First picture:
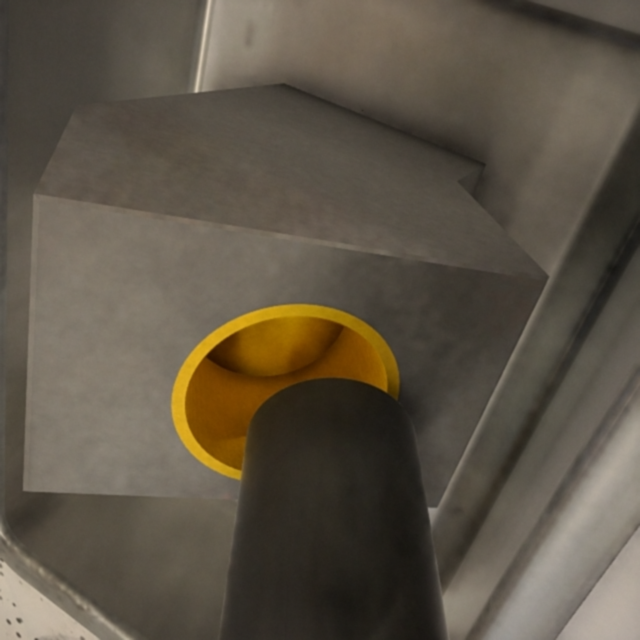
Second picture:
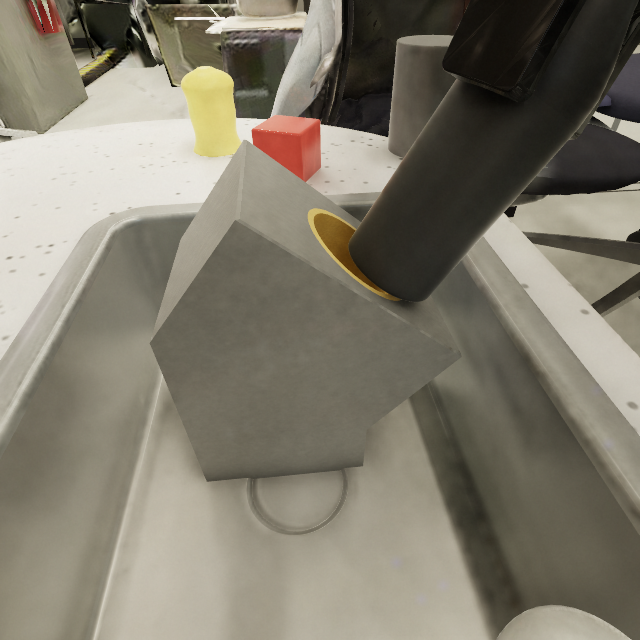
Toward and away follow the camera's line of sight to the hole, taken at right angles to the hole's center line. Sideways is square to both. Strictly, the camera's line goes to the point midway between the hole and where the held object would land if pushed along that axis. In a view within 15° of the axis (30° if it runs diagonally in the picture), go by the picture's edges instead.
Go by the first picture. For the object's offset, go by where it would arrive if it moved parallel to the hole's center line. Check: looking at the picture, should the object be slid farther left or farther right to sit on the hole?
Farther left
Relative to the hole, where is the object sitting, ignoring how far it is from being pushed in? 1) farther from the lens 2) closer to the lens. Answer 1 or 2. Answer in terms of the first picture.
1
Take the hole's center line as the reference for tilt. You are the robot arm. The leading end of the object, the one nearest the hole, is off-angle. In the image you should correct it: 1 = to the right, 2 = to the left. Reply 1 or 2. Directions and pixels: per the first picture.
2
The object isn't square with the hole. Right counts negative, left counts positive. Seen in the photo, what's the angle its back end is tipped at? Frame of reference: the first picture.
10°
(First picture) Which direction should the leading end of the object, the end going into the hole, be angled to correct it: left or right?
left
